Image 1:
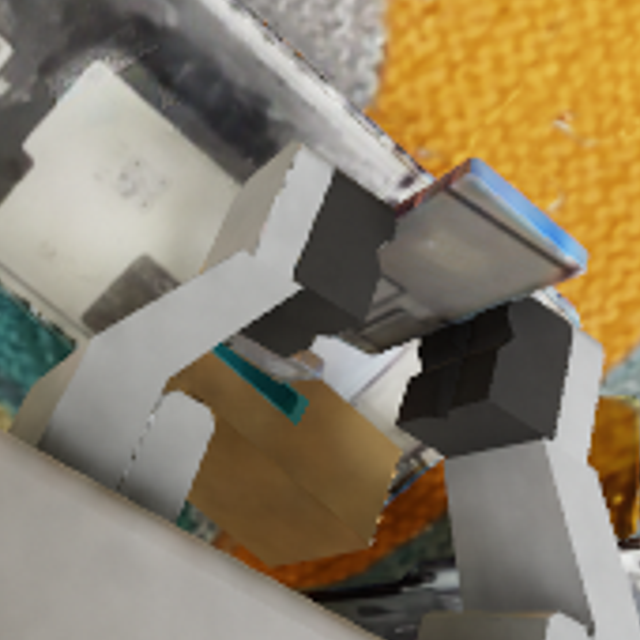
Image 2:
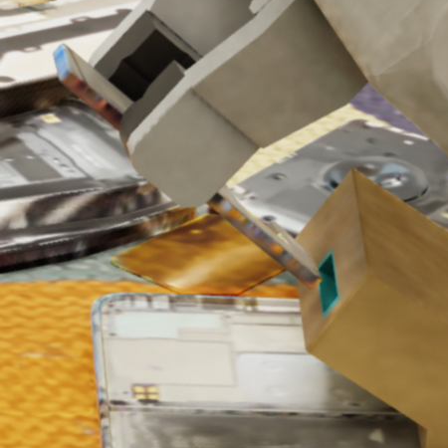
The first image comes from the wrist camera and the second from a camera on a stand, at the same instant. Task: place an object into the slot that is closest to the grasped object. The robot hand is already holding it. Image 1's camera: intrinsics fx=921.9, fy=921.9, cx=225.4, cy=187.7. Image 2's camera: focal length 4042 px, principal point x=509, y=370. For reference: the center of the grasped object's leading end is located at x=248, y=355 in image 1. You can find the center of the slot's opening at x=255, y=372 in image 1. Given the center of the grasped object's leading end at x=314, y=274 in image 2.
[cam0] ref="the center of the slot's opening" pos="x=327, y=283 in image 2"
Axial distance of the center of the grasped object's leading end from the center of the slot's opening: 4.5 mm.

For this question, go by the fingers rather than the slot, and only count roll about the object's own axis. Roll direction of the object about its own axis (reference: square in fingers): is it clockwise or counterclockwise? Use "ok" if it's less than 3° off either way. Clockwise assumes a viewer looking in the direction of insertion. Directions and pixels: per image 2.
ok
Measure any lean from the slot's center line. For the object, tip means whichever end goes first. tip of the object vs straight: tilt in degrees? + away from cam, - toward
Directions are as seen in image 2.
+7°
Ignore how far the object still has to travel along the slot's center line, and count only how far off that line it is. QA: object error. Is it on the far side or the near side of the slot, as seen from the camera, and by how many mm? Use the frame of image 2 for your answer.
Near side, 4.7 mm
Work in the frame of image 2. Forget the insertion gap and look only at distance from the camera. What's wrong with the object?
Too close to the camera.
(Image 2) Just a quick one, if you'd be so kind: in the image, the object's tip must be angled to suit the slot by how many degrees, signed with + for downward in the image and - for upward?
-6°
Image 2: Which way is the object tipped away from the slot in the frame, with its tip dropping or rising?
dropping
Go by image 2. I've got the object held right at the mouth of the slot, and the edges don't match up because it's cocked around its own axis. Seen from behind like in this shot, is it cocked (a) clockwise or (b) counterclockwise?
b
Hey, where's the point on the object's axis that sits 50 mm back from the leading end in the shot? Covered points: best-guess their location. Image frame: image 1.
x=441, y=263
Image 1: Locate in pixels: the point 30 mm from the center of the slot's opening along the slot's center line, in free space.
x=376, y=317
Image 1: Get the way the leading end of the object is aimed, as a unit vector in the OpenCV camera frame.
[-0.44, 0.37, 0.82]
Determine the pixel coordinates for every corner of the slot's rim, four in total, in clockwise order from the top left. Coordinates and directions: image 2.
x=331, y=253, x=337, y=296, x=323, y=313, x=317, y=270
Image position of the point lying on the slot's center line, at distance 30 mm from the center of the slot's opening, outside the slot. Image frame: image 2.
x=199, y=199
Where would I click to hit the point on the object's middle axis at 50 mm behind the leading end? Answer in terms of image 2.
x=123, y=113
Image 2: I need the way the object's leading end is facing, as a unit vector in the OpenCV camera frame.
[0.67, 0.58, 0.46]
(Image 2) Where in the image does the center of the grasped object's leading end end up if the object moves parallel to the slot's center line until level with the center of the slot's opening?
x=334, y=287
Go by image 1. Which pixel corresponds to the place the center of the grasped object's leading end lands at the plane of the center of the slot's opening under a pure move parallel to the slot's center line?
x=233, y=363
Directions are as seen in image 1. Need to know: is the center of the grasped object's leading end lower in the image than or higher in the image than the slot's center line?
Higher
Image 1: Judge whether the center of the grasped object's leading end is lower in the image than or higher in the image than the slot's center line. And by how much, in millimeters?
Higher, 3.0 mm
